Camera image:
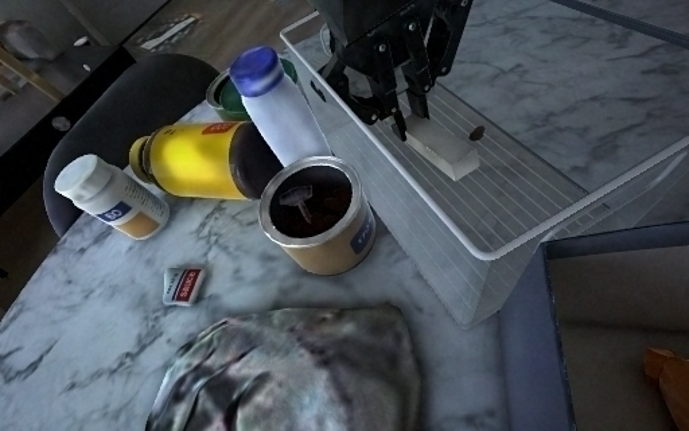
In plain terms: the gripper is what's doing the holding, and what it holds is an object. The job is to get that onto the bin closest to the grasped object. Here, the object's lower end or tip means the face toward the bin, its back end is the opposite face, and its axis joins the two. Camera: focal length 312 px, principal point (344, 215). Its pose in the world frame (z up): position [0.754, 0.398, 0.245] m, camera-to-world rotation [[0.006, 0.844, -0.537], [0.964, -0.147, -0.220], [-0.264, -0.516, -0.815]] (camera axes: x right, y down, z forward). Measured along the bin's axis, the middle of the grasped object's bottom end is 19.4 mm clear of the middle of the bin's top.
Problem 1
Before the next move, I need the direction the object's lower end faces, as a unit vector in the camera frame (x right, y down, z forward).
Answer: [0.43, 0.63, 0.64]
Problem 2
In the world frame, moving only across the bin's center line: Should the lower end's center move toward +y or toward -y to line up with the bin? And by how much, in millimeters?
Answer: 3 mm +y
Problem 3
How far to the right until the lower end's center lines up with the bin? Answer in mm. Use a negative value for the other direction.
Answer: +5
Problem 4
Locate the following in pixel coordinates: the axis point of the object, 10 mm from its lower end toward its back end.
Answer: (432, 141)
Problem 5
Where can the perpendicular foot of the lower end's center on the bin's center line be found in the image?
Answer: (441, 156)
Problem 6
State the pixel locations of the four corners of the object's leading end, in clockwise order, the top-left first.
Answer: (400, 138), (420, 125), (481, 165), (455, 182)
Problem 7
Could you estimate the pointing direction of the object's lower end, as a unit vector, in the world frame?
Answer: [0.20, 0.18, -0.96]
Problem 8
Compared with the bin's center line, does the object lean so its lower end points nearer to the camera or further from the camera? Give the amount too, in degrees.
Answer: 10 degrees nearer
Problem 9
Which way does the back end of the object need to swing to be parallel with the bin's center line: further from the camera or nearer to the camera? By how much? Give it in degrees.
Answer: 10 degrees nearer
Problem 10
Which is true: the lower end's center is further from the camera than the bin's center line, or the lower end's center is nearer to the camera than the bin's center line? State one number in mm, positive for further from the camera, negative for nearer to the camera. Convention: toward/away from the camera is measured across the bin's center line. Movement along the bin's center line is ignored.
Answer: +8
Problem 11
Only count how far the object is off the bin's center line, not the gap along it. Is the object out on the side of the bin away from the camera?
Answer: Yes
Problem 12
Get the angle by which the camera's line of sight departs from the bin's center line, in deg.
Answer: 39
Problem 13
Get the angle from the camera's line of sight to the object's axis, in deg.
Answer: 53
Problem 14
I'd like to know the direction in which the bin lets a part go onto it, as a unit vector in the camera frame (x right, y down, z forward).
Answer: [0.26, 0.52, 0.81]
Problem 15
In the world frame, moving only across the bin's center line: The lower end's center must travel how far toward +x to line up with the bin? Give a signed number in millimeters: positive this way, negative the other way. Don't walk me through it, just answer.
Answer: +9
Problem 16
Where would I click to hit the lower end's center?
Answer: (435, 150)
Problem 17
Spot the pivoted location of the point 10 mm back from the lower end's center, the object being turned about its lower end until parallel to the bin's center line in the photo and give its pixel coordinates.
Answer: (435, 142)
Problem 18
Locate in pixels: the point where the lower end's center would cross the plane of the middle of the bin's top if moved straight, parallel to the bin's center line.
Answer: (436, 164)
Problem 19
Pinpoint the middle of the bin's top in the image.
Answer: (441, 170)
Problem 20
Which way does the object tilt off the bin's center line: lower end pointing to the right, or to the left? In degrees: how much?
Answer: 12 degrees right
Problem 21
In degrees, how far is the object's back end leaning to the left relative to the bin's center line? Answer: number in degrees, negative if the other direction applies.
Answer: +12
